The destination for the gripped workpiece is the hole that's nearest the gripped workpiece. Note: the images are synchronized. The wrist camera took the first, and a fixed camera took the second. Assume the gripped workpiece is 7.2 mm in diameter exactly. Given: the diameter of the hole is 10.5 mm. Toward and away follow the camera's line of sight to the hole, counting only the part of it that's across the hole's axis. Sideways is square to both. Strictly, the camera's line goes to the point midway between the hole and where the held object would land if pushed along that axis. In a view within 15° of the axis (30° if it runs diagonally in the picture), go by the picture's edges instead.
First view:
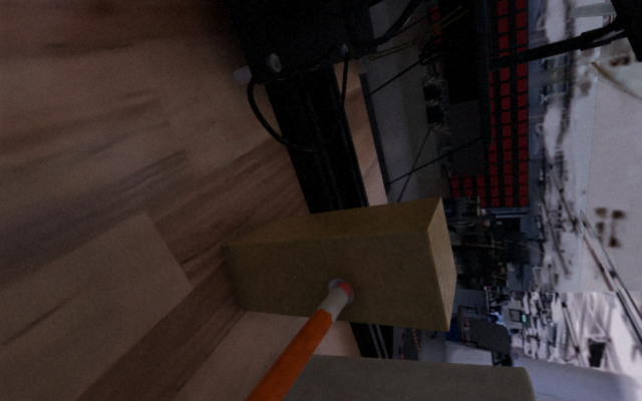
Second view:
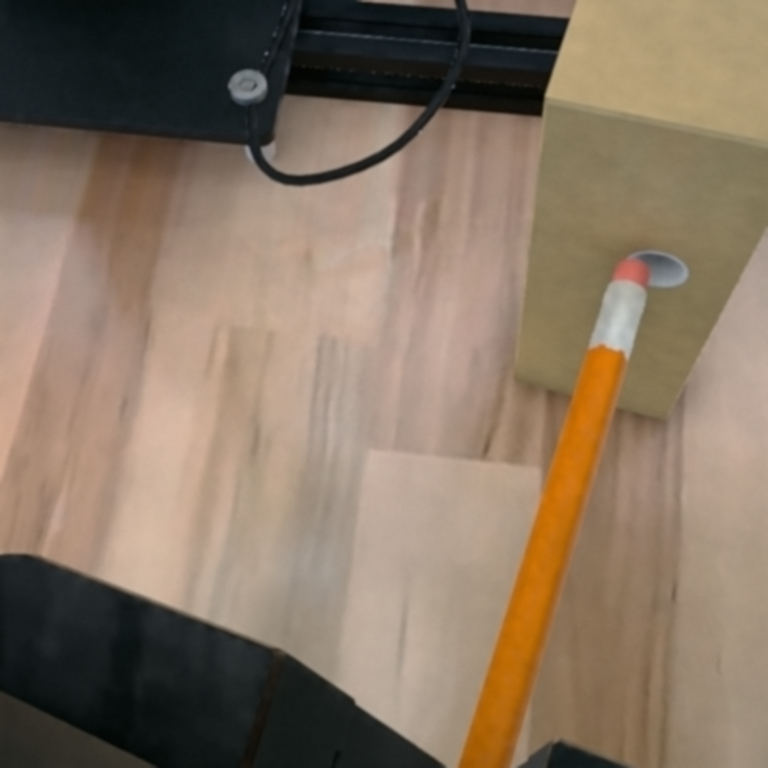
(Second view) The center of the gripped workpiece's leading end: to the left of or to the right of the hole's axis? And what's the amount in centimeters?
left, 0.38 cm
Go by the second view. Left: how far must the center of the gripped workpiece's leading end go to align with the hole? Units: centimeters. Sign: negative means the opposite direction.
-0.38
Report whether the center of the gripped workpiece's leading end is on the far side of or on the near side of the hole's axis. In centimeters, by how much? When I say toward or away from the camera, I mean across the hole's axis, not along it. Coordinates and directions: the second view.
near side, 0.50 cm
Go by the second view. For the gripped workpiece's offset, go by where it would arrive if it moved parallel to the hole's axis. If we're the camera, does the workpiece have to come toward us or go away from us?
away from us
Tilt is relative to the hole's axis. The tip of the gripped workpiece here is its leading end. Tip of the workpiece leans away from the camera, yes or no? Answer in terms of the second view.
Yes
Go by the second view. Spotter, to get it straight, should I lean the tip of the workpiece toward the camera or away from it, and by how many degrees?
Toward the camera, 2.1°
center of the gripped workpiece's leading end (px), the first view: (345, 288)
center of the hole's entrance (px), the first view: (340, 291)
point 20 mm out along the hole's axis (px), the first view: (317, 323)
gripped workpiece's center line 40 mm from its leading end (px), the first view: (289, 364)
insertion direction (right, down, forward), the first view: [0.47, -0.29, 0.83]
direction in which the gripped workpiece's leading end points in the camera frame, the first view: [0.45, -0.26, 0.85]
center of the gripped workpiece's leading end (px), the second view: (634, 266)
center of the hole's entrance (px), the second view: (655, 269)
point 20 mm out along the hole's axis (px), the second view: (632, 362)
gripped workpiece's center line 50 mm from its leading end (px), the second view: (558, 518)
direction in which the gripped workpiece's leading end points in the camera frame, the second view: [0.35, -0.85, 0.39]
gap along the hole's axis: 0.35 cm
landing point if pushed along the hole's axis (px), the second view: (638, 250)
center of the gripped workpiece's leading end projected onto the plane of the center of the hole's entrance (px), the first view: (348, 283)
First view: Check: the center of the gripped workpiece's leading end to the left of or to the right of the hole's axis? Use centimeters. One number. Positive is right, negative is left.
0.06
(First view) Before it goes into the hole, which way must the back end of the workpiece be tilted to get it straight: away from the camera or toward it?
The back end must be tilted 2.7° away from the camera.
